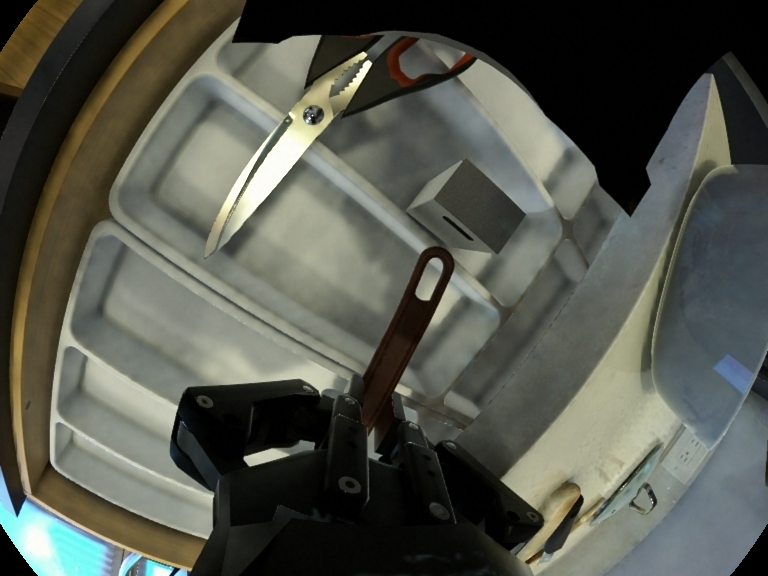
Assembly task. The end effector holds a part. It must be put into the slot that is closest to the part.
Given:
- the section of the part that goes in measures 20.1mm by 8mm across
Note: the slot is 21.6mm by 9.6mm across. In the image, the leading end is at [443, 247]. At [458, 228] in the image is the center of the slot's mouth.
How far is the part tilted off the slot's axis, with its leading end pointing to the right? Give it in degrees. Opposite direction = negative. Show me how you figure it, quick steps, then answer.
Leading end at [443, 247]
50 mm back along its center line: [403, 333]
If it were straight, that would be at [385, 322]
The difference has a component of 20.6 px to the right
At about 1.88 px/mm, that's 20.6 / 1.88 = 11.0 mm
Its rear end leans asin(11.0 / 50) = 13° that way, so its leading end points to the left
Answer: -13
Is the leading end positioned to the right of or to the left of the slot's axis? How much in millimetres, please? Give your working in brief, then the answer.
Leading end at [443, 247], slot at [458, 228]
Gap along the axis ≈ 14.2 mm
Pushed straight in, it lands at [459, 226]
Its miss has a component of 0.0 px to the right
Scale that way ≈ 1.86 px/mm
Offset = 0.0 / 1.86 = 0.0 mm
Answer: 0.0 mm
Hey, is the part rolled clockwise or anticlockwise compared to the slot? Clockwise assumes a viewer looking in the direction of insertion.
Anticlockwise
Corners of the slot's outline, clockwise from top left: [440, 216], [445, 215], [475, 241], [469, 240]
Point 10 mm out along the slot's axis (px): [447, 242]
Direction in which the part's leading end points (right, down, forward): [0.42, -0.91, -0.05]
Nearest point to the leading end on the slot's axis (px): [442, 248]
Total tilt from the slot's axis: 13°
